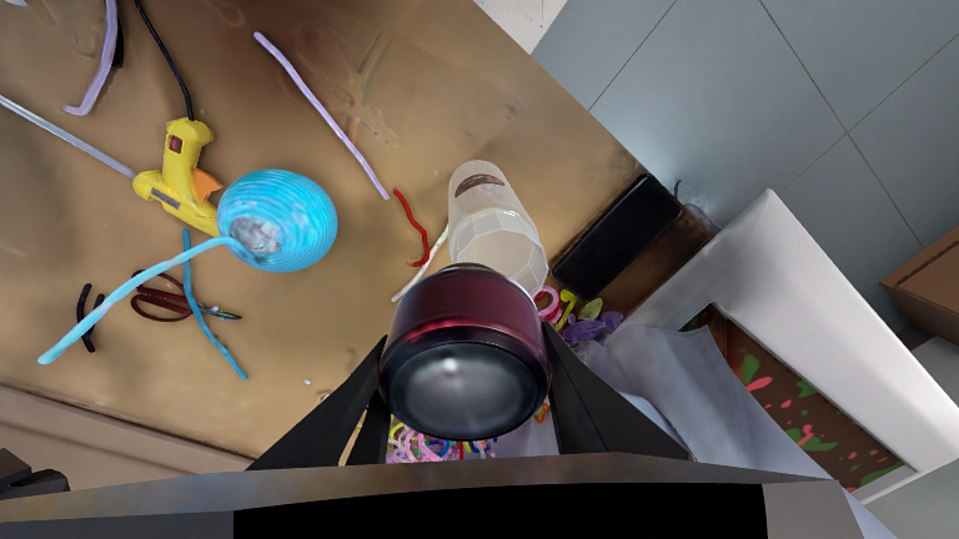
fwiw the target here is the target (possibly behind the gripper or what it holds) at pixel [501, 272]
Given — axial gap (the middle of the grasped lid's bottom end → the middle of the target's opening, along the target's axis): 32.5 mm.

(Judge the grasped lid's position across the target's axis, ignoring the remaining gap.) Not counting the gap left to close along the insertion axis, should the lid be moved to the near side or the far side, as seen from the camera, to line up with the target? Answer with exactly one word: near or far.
far
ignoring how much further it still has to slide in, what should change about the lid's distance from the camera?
make it farther
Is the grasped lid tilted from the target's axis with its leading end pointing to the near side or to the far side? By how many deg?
Near side, 2°
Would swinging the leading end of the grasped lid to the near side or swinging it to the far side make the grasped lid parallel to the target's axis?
Far side
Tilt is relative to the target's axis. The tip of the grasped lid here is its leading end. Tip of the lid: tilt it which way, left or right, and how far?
5° to the left
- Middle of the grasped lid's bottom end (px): (468, 296)
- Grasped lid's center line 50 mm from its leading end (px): (465, 366)
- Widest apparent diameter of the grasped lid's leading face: 84 px
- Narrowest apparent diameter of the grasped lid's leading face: 67 px
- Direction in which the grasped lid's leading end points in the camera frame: [-0.01, -0.52, 0.86]
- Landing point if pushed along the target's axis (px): (465, 268)
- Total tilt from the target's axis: 5°
